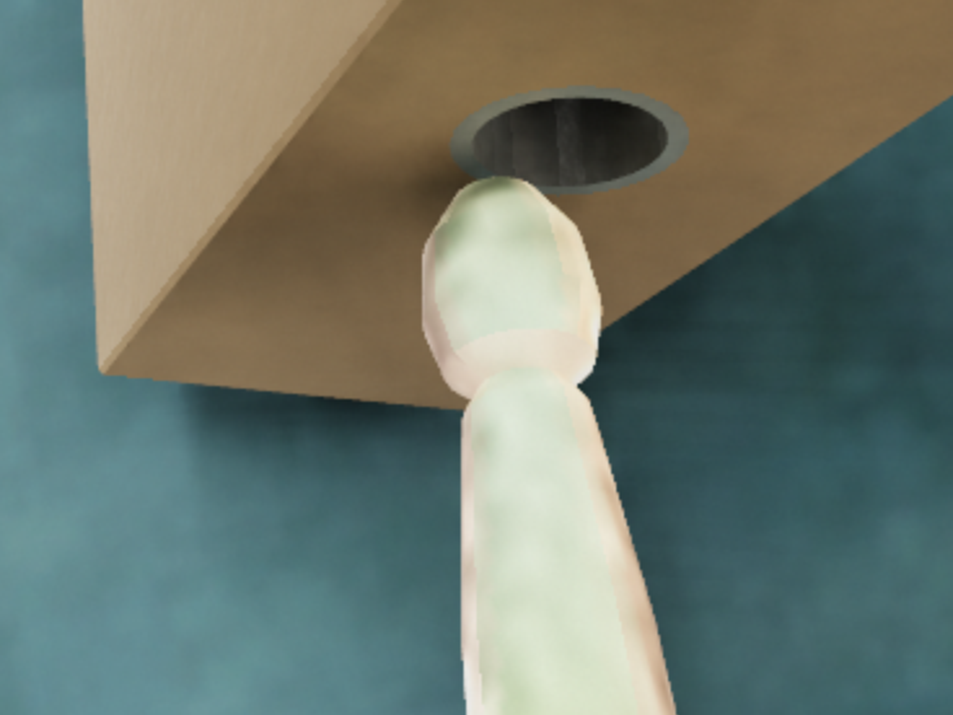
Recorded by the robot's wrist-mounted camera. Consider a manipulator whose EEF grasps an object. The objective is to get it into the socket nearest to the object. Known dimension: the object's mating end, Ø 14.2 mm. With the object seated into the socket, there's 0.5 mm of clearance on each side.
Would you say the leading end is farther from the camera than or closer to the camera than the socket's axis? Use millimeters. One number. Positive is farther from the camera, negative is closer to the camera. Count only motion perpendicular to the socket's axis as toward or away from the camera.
+3.4
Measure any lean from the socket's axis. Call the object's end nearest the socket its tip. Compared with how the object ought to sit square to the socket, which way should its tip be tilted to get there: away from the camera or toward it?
Toward it
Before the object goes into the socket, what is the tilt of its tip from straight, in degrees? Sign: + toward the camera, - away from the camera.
-10°
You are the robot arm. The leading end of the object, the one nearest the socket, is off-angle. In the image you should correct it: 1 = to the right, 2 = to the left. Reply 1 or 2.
1
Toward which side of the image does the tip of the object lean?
Left
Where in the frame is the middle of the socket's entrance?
x=570, y=144
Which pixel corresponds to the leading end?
x=493, y=184
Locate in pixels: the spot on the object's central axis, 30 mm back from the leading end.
x=544, y=534
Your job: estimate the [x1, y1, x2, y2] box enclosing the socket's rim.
[471, 97, 668, 186]
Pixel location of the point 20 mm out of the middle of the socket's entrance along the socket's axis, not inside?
x=588, y=395
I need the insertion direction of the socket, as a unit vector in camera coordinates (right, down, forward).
[-0.08, -0.99, 0.11]
